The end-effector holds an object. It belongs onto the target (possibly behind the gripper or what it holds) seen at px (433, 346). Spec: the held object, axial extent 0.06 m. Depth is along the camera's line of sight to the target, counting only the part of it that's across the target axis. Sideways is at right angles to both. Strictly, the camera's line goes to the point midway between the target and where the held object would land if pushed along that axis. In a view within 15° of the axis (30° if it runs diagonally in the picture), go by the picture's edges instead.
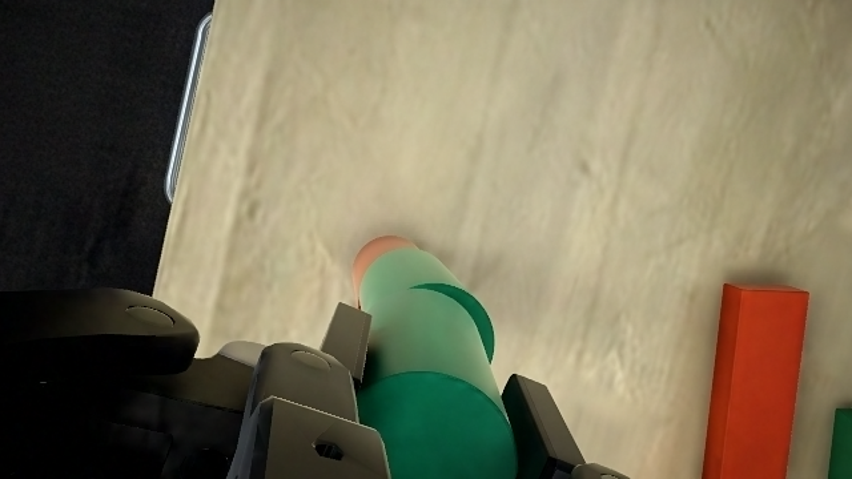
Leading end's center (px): (417, 351)
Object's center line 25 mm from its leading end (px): (418, 388)
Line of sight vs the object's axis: 17°
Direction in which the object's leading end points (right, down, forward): [-0.02, -0.14, 0.99]
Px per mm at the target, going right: 4.3
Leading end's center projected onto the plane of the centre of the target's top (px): (416, 348)
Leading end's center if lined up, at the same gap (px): (434, 348)

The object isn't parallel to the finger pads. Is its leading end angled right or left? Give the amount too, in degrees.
0°

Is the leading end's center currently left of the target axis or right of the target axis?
Left

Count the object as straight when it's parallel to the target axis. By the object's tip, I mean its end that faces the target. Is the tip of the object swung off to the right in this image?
Yes.

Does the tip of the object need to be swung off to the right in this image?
No.
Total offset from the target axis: 4.0 mm
